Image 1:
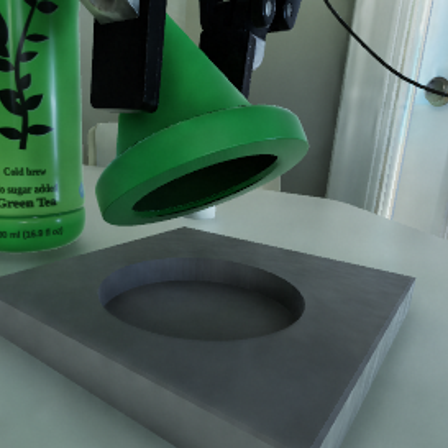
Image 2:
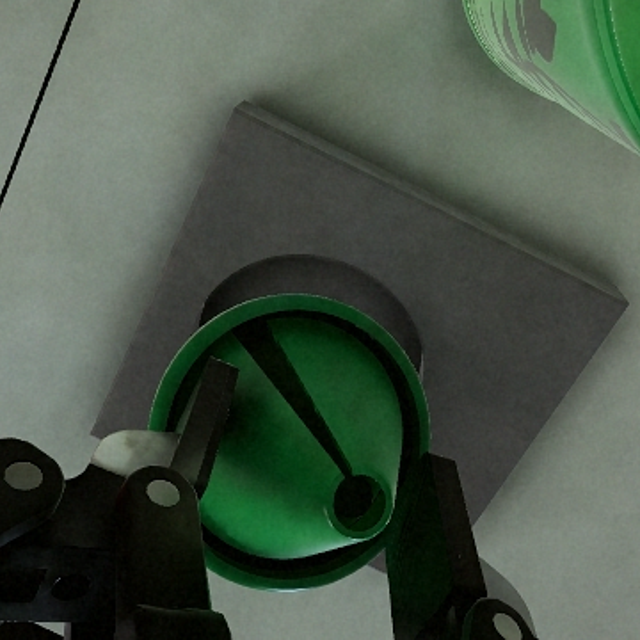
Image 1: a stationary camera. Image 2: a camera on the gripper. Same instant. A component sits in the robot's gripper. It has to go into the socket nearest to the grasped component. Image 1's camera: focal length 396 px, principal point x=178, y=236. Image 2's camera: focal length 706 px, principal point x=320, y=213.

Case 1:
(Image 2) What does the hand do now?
Swing the component's tail end 11.5 deg to the left and 28.8 deg further from the camera, pivoting on its leading end. Then slide it straight in.
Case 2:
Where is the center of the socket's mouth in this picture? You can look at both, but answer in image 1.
x=200, y=289
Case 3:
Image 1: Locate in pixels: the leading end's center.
x=205, y=189
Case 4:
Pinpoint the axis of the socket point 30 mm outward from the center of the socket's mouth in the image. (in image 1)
x=205, y=205
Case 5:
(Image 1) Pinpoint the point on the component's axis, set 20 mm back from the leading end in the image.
x=186, y=135
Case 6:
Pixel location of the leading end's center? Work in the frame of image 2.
x=289, y=432
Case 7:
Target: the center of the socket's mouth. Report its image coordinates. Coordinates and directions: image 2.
x=304, y=364
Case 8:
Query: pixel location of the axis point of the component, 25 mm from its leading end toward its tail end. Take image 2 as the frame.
x=307, y=451
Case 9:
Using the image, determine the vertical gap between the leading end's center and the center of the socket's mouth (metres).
0.0352
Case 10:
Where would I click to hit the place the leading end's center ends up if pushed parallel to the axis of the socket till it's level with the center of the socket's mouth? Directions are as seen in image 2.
x=305, y=363
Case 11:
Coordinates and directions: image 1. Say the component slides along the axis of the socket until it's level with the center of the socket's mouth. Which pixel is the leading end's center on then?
x=199, y=288
